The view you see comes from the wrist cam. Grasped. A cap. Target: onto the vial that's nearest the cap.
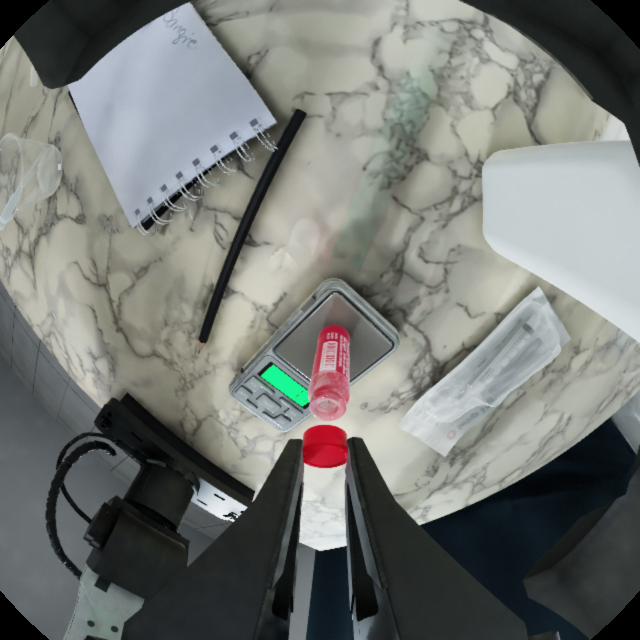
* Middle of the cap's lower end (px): (325, 436)
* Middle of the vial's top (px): (327, 409)
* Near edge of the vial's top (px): (328, 395)
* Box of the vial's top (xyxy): [308, 395, 346, 421]
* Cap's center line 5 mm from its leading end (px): (325, 448)
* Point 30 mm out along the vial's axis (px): (321, 467)
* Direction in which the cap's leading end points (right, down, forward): [0.02, -0.56, 0.83]
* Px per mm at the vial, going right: 2.4
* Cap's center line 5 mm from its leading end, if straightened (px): (324, 446)
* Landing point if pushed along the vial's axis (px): (328, 403)
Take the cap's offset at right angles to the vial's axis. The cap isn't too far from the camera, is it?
No, it isn't.
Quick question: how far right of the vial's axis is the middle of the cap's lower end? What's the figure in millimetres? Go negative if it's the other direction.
+0.1
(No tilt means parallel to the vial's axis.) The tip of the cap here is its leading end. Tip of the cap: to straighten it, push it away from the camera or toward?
Away
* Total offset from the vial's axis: 3.2 mm
